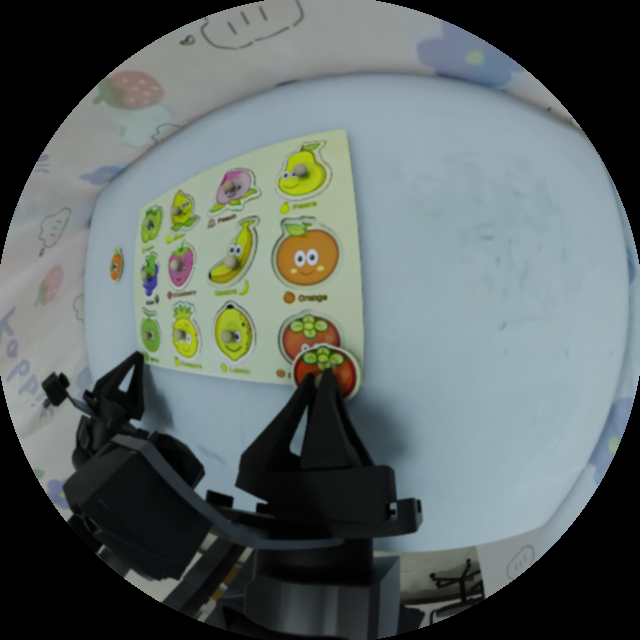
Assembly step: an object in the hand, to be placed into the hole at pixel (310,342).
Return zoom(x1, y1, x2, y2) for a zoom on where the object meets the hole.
zoom(230, 250, 460, 480)
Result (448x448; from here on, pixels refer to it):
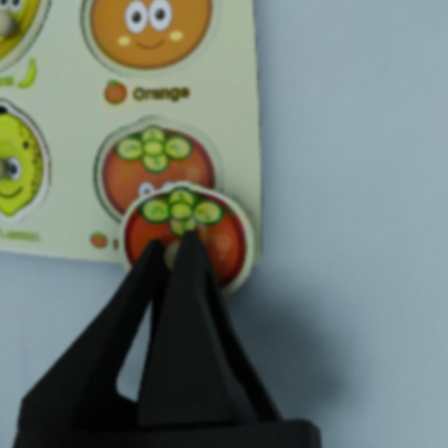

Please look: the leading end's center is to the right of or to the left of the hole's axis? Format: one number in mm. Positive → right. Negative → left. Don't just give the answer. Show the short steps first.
Leading end at [185, 243], hole at [156, 179]
Gap along the axis ≈ 8.0 mm
Pushed straight in, it lands at [190, 237]
Its miss has a component of 34.2 px right
Scale that way ≈ 2.45 px/mm
Offset = 34.2 / 2.45 = 14.0 mm
Final answer: 14.0

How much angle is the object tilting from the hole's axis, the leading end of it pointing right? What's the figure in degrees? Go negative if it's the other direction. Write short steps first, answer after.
Leading end at [185, 243]
10 mm back along its center line: [177, 249]
If it were straight, that would be at [179, 252]
The difference has a component of 2.1 px left
At about 2.71 px/mm, that's 2.1 / 2.71 = 0.8 mm
Its back end leans asin(0.8 / 10) = 5° that way, so its leading end points right
Final answer: 5

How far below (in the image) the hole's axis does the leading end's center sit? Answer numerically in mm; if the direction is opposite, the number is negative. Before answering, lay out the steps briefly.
Leading end at [185, 243], hole at [156, 179]
Gap along the axis ≈ 8.0 mm
Pushed straight in, it lands at [190, 237]
Its miss has a component of 55.8 px toward the bottom of the picture
Scale that way ≈ 2.44 px/mm
Offset = 55.8 / 2.44 = 22.9 mm
Final answer: 22.9

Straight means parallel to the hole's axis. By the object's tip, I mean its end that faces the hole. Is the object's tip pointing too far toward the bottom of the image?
Yes

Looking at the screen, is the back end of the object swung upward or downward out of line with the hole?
upward

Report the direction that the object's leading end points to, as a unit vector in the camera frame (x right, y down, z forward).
[0.33, 0.03, 0.94]

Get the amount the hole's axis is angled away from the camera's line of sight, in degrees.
20°

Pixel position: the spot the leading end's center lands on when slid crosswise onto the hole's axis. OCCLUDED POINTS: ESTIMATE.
[149, 182]
